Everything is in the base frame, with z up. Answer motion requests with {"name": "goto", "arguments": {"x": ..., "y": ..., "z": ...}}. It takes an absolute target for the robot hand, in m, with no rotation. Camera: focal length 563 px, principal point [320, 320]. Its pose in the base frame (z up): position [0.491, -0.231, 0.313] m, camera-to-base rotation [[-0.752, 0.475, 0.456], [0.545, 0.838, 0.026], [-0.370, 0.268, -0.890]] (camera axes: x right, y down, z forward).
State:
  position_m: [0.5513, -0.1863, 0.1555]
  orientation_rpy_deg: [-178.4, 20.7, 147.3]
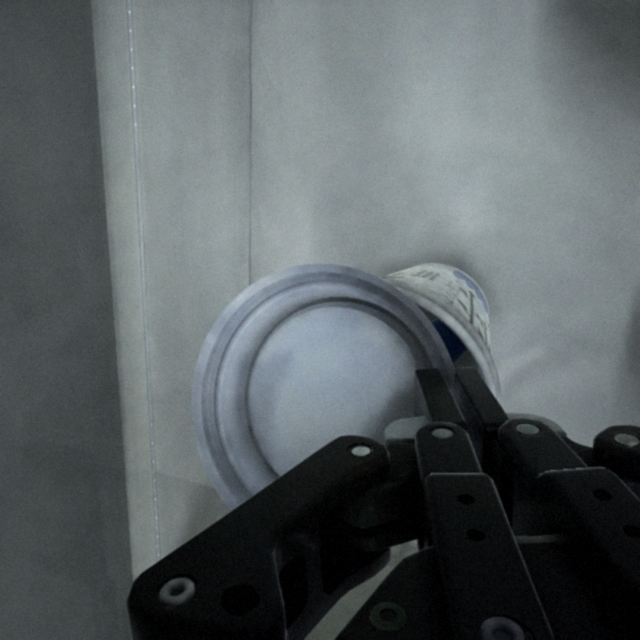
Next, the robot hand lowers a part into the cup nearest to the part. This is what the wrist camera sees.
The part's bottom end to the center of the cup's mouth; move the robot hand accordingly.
{"name": "goto", "arguments": {"x": 0.5487, "y": -0.1768, "z": 0.1366}}

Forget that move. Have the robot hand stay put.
{"name": "goto", "arguments": {"x": 0.5513, "y": -0.1863, "z": 0.1555}}

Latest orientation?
[-178.4, 20.7, 147.3]
